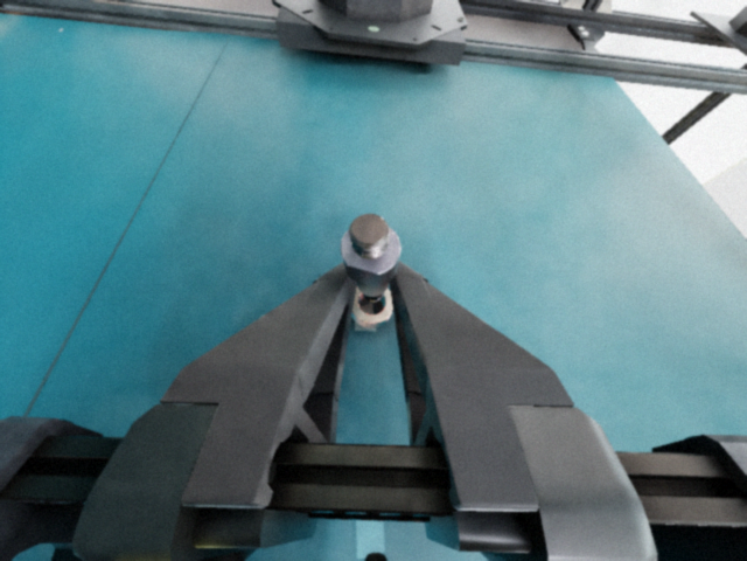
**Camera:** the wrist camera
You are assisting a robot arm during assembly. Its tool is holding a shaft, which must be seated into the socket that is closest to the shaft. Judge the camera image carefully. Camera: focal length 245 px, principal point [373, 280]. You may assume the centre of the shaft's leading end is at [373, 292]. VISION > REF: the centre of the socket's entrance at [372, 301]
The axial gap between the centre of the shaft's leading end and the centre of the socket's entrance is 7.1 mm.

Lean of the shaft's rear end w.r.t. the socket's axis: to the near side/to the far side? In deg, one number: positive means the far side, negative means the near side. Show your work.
Bottom at [373, 292]
50 mm back along its center line: [371, 253]
If it were straight, that would be at [386, 236]
The difference has a component of 19.0 px to the near side
At about 2.35 px/mm, that's 19.0 / 2.35 = 8.1 mm
Its rear end leans asin(8.1 / 50) = 9° that way, so its bottom points to the far side
So: -9
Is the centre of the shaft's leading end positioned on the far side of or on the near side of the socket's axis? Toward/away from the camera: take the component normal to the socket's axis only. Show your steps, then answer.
Bottom at [373, 292], socket at [372, 301]
Gap along the axis ≈ 7.1 mm
Pushed straight in, it lands at [372, 297]
Its miss has a component of 4.1 px to the far side
Scale that way ≈ 1.65 px/mm
Offset = 4.1 / 1.65 = 2.5 mm
So: Far side
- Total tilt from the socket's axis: 10°
